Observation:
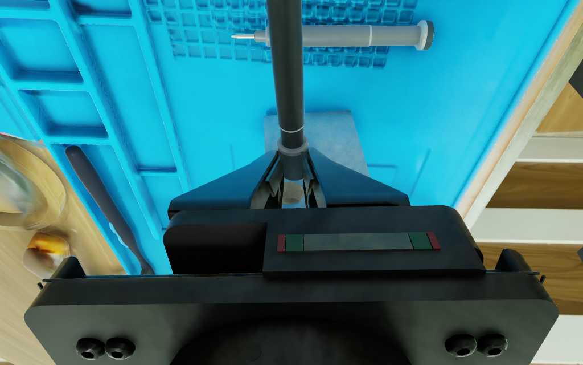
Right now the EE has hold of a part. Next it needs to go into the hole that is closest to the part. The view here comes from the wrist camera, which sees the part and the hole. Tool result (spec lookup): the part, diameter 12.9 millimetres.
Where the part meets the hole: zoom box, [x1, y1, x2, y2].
[200, 90, 360, 250]
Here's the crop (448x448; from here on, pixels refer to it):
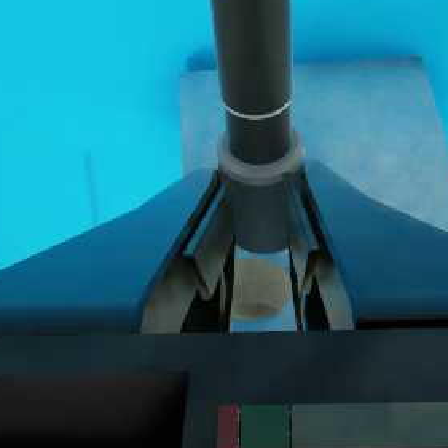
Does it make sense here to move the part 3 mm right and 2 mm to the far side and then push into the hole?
Not yet. That move goes the wrong way. Swing the part's tail end 5° to the far side, pivoting on its leading end. Move the part 3 mm left and 2 mm to the far side. Then push it straight in.
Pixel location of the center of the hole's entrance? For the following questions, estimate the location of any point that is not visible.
(251, 288)
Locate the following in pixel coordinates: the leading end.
(265, 225)
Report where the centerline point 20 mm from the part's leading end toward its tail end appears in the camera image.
(259, 140)
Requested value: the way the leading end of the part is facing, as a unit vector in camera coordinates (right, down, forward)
[0.05, 0.60, 0.80]
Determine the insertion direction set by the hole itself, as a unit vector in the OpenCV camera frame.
[0.03, 0.67, 0.75]
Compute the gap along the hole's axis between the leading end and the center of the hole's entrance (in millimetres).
18
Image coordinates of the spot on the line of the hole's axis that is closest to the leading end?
(247, 217)
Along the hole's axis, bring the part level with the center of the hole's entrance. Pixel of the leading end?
(267, 297)
